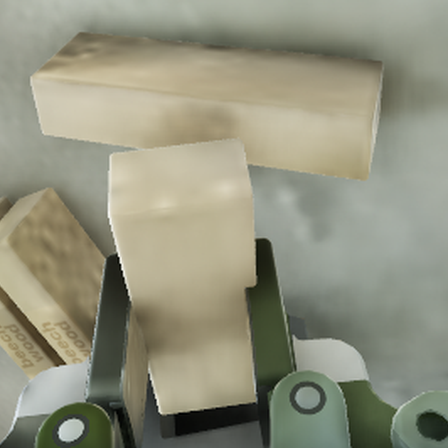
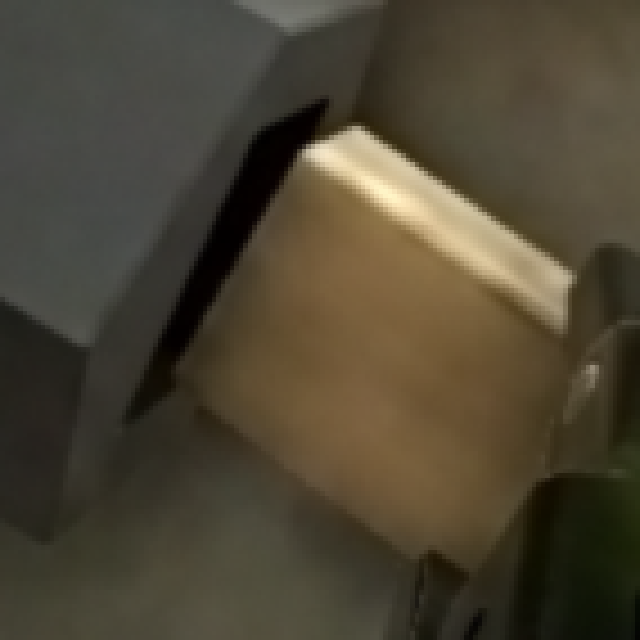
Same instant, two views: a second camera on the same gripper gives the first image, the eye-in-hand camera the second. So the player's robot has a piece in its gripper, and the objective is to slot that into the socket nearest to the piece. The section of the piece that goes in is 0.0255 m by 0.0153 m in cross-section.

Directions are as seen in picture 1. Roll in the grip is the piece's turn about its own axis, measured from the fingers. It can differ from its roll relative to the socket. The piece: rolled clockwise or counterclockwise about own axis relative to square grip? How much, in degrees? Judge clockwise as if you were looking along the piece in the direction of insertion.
Counterclockwise, 2°
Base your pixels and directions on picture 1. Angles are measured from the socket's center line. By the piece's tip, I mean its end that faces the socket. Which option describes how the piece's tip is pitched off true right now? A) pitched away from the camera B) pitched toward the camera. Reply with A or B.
A
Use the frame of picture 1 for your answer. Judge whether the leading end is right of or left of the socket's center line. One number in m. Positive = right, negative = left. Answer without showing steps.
-0.0018
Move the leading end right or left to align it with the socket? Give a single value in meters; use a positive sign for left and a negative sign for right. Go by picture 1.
-0.0018
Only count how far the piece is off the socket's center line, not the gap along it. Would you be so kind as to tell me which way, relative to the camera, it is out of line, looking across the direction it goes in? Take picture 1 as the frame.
Away from the camera
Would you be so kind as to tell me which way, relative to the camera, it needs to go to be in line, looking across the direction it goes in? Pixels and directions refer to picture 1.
Toward the camera
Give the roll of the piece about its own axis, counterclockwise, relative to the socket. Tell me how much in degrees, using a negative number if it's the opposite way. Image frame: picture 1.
-1
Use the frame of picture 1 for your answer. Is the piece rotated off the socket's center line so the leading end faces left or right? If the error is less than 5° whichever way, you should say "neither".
neither
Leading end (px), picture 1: (208, 379)
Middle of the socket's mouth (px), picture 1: (218, 386)
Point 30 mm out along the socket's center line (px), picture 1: (196, 322)
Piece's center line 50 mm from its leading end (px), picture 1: (184, 261)
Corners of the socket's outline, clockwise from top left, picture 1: (156, 361), (270, 338), (285, 415), (160, 439)
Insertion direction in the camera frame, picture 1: [0.15, 0.74, 0.66]
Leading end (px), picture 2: (262, 247)
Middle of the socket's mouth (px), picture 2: (228, 258)
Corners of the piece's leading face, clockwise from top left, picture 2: (301, 144), (355, 121), (228, 338), (164, 381)
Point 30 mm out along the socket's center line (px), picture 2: (519, 425)
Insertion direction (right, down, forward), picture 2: [-0.87, -0.46, 0.18]
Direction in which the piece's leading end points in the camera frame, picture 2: [-0.83, -0.53, 0.18]
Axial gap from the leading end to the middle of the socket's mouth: 0.0022 m
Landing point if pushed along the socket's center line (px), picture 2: (242, 235)
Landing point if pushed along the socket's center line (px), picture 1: (209, 384)
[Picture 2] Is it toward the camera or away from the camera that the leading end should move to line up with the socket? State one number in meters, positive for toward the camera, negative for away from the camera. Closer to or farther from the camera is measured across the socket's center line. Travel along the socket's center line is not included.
0.0003
